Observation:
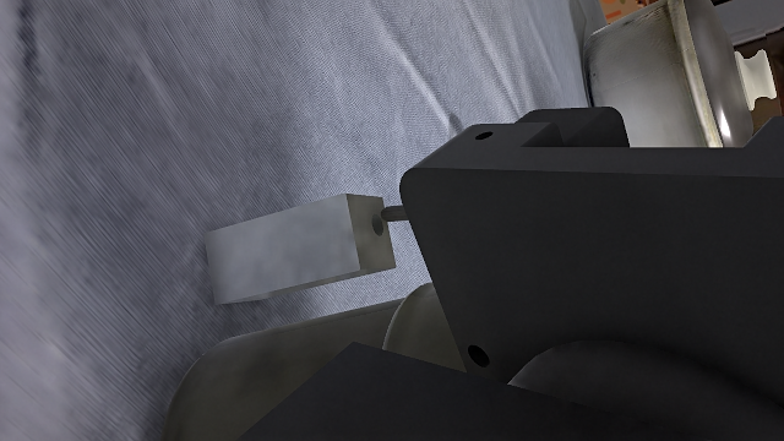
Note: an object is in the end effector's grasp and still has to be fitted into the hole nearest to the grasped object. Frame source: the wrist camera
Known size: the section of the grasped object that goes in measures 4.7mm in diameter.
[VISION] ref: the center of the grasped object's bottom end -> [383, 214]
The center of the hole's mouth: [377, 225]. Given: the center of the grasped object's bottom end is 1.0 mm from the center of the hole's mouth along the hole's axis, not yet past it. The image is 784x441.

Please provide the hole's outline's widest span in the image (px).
23 px
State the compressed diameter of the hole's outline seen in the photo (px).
10 px
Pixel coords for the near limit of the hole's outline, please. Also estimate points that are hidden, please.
[372, 226]
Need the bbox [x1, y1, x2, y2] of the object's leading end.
[379, 206, 388, 222]
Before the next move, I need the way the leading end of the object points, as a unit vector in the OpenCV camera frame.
[-0.82, 0.07, 0.57]
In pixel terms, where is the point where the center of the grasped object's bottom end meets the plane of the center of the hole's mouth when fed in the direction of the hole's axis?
[380, 215]
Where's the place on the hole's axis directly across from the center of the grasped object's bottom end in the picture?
[380, 224]
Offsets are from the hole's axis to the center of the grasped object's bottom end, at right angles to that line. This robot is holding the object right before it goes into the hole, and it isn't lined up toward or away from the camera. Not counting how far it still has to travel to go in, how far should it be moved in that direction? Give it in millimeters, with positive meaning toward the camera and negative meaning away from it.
+3.4 mm
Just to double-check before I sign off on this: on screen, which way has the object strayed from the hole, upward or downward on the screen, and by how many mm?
Upward, 2.4 mm
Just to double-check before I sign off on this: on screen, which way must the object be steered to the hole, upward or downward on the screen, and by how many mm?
Downward, 2.4 mm
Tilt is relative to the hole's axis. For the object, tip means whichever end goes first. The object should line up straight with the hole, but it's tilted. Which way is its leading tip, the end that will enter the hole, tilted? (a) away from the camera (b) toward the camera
a
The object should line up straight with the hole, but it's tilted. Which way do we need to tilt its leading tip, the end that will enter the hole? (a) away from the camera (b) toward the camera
b
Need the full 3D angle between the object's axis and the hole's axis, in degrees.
12°
